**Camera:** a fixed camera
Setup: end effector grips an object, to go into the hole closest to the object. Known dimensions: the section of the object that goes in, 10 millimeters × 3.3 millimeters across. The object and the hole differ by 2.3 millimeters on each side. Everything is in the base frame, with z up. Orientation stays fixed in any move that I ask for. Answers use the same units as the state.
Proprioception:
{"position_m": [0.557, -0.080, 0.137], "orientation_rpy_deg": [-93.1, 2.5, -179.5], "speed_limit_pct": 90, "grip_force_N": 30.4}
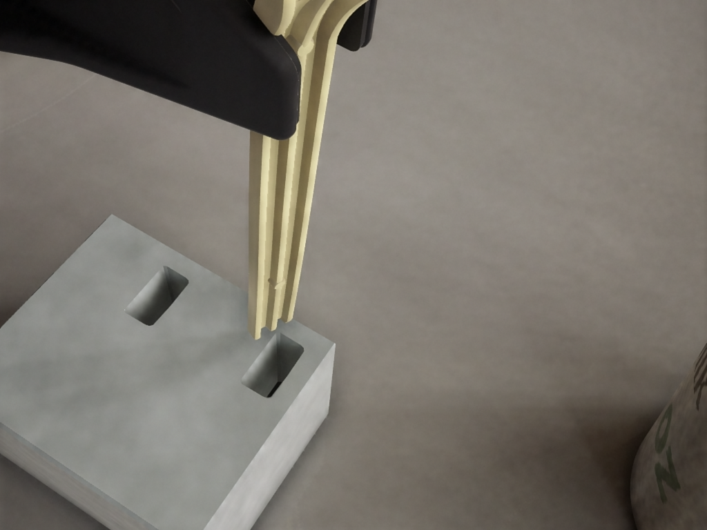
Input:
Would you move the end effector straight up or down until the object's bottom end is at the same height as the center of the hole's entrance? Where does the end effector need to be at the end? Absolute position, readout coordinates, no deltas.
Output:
[0.557, -0.080, 0.129]
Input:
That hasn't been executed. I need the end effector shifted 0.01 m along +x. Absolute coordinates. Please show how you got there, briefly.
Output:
Now at [0.557, -0.080, 0.137]
Move by [0.010, 0.000, 0.000]
x: 0.557 + 0.010 = 0.567
y: -0.080 + 0.000 = -0.080
z: 0.137 + 0.000 = 0.137
Answer: [0.567, -0.080, 0.137]
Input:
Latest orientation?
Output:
[-93.1, 2.5, -179.5]
